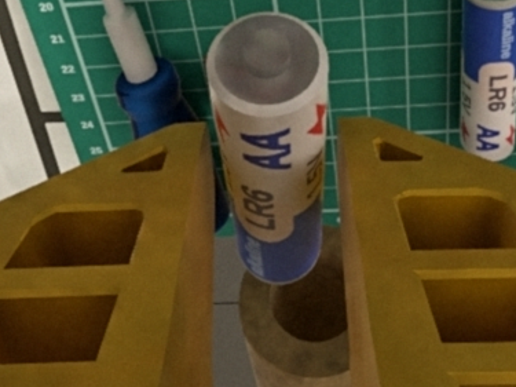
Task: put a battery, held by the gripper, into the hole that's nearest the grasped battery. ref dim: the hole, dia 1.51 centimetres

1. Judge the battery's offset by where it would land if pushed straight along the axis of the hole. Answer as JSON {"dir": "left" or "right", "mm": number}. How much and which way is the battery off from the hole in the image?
{"dir": "left", "mm": 4}

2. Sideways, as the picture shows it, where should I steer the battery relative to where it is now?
Further right

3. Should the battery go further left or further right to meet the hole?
right

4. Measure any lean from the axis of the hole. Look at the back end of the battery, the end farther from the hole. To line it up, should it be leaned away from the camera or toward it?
Away

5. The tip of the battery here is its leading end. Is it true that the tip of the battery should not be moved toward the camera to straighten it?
No

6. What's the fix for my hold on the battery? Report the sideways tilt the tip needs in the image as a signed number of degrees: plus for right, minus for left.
3°

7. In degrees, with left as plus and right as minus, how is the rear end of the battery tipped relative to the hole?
-3°
